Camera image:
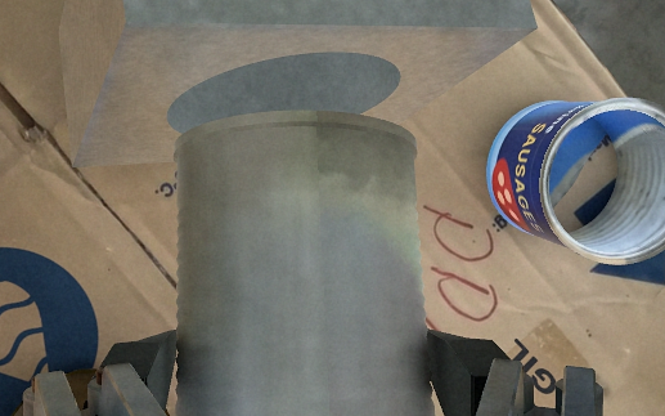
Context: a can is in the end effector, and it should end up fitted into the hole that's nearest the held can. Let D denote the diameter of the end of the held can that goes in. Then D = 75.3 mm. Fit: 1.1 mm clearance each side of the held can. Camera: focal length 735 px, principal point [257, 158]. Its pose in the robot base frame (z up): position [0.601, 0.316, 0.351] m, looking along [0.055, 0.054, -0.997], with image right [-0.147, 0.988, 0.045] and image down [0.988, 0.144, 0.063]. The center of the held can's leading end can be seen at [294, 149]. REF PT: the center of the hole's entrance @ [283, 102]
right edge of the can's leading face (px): [416, 146]
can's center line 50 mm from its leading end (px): [296, 311]
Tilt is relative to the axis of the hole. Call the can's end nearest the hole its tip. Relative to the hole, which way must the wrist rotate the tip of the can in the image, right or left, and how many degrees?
Left, 9 degrees
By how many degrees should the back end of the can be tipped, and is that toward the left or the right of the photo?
9°, toward the right.
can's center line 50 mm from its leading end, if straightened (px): [323, 309]
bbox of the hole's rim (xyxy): [166, 52, 400, 141]
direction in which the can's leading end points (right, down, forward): [0.00, -0.96, 0.28]
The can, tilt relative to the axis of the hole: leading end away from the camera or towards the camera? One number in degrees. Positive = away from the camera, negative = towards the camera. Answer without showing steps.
1
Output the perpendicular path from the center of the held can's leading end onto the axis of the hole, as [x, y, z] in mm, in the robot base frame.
[2.2, 0.9, -6.7]
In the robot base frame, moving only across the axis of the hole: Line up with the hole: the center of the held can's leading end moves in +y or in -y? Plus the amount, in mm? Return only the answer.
+y, 0.9 mm
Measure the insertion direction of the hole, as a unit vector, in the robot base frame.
[-0.90, -0.28, -0.34]
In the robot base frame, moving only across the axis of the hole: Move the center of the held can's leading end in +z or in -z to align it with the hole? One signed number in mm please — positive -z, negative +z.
6.7
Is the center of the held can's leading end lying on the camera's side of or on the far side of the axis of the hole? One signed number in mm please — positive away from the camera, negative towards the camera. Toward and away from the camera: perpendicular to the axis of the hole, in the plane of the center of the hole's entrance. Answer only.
-7.1
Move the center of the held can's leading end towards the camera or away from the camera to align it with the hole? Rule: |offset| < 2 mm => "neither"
away
